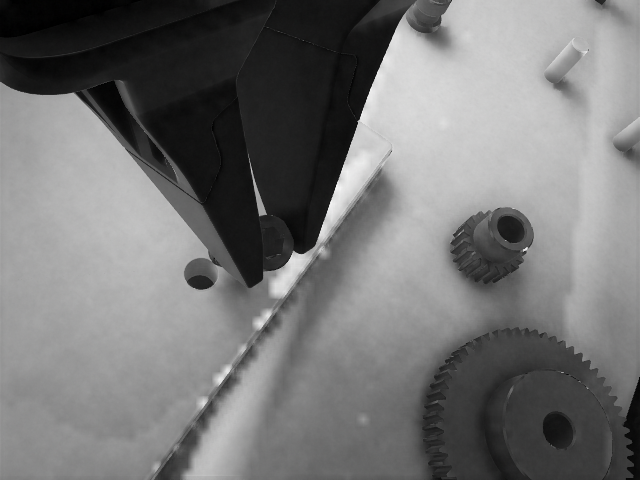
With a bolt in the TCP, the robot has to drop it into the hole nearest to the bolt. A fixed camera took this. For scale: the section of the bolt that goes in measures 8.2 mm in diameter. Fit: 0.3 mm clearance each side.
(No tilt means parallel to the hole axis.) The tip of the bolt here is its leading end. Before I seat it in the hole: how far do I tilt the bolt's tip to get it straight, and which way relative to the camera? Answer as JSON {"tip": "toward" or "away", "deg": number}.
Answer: {"tip": "toward", "deg": 14}

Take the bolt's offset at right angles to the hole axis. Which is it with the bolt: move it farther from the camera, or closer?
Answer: Move it closer to the camera, 5 mm.

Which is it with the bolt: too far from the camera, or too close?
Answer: Too far from the camera, 5 mm.

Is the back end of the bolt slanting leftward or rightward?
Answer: It slants rightward.

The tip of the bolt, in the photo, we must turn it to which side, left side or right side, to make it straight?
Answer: right

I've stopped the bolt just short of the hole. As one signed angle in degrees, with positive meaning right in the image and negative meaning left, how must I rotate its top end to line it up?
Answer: -20°

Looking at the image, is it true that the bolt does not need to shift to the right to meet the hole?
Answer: Yes

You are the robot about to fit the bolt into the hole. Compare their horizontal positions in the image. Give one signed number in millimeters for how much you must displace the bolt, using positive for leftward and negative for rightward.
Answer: +5 mm

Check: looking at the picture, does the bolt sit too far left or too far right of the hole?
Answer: Too far right
